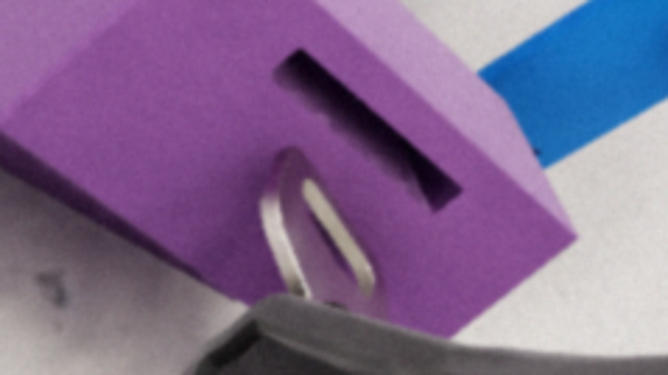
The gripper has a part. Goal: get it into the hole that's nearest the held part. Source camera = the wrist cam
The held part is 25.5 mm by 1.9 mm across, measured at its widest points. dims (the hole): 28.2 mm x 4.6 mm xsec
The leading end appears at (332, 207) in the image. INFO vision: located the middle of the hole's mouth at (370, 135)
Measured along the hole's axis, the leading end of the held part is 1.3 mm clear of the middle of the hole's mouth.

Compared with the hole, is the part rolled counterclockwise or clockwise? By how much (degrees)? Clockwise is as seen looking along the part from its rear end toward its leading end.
12° clockwise
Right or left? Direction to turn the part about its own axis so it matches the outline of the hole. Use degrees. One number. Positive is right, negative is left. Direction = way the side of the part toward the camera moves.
-12
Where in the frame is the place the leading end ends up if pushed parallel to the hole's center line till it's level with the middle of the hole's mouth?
(330, 200)
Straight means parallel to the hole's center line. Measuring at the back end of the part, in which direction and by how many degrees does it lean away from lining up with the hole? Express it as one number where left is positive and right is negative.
+13°
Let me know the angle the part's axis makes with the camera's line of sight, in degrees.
40
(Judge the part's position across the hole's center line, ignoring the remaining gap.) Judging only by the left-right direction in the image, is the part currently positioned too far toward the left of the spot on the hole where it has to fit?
Yes
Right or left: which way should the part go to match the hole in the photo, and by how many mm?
Right, 6.4 mm
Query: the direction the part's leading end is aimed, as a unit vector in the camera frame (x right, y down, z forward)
[0.02, -0.56, 0.83]
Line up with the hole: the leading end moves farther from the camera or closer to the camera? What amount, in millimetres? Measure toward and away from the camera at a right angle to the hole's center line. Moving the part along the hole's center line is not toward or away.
6.5 mm closer
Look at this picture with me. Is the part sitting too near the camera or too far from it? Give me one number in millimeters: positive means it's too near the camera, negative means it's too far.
-6.5 mm
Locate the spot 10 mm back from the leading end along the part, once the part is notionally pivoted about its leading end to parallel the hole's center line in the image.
(353, 268)
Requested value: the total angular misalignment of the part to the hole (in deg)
13
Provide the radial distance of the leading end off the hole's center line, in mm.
9.1
